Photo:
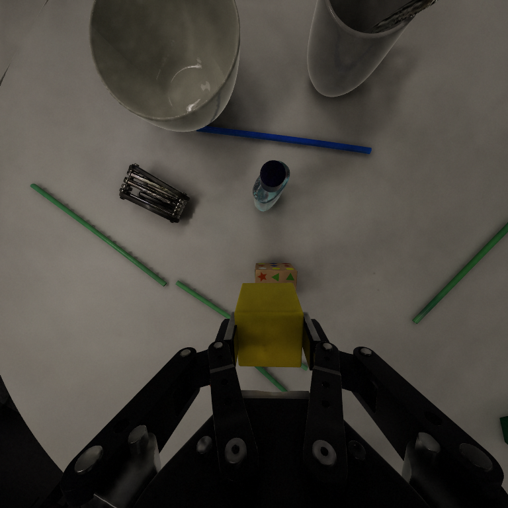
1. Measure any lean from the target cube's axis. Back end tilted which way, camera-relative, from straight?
Away from the camera.
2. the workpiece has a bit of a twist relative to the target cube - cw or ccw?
ccw
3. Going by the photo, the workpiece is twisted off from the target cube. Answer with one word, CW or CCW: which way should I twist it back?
CW
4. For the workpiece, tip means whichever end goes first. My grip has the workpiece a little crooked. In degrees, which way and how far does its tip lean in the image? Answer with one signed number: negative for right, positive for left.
-2.5°
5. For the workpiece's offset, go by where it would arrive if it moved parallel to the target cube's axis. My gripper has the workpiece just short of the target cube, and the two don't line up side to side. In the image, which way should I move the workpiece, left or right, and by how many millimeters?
Right, 11.2 mm
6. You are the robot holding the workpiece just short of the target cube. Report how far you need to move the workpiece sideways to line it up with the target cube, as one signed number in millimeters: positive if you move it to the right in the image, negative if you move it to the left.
+11.2 mm
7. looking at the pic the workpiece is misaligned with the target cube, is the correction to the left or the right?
to the right
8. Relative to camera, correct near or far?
Far
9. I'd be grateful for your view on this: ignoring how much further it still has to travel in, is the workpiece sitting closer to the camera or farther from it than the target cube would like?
closer
